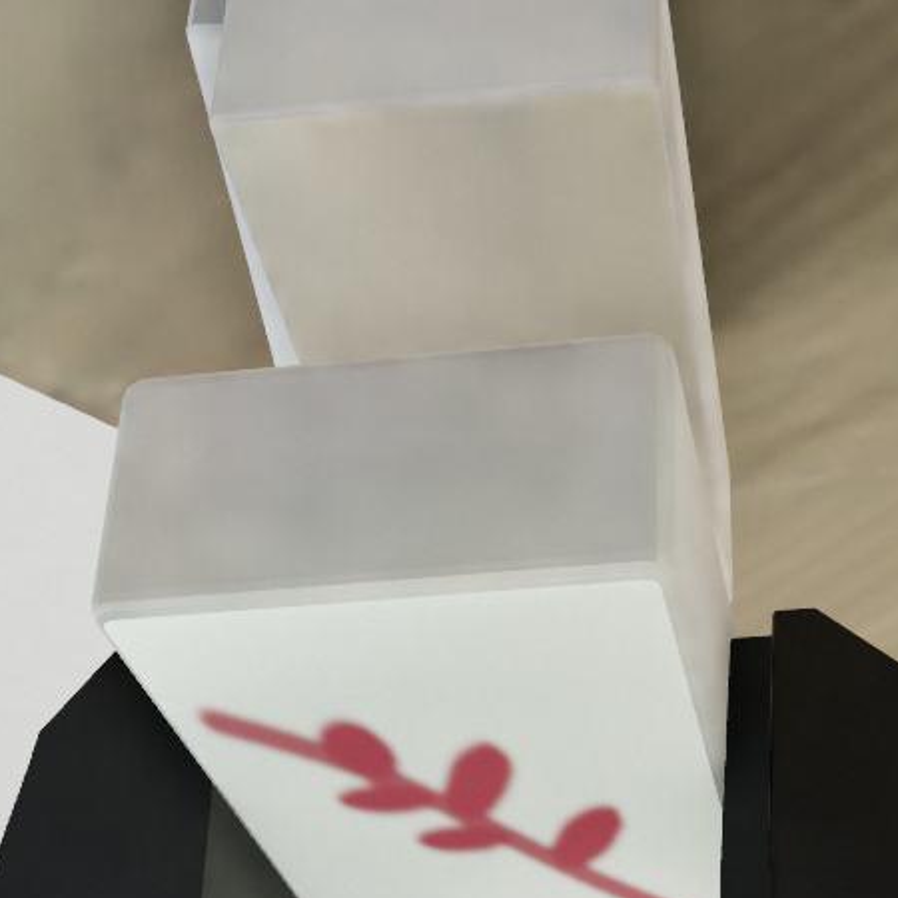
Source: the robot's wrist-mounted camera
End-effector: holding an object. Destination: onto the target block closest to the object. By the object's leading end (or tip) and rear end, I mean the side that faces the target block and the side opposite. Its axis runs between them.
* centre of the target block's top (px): (506, 400)
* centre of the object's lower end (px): (505, 634)
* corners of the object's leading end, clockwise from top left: (114, 370), (671, 321), (779, 817), (395, 840)
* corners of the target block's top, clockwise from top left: (195, 119), (663, 79), (735, 608), (394, 630)
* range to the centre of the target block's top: 16.0 cm
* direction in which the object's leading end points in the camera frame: [0.00, -0.87, 0.50]
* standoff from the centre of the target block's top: 26.1 mm
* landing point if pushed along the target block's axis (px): (517, 327)
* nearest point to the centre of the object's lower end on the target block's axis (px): (493, 699)
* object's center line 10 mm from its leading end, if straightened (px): (500, 769)
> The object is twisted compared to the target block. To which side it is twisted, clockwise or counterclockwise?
Counterclockwise
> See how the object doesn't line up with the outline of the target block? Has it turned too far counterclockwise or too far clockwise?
counterclockwise
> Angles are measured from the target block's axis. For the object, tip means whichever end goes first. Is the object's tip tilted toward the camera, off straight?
Yes.
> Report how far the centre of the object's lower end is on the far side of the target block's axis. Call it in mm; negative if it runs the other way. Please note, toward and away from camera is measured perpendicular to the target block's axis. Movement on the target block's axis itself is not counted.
-8.3
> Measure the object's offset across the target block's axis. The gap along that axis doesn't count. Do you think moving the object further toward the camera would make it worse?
Yes
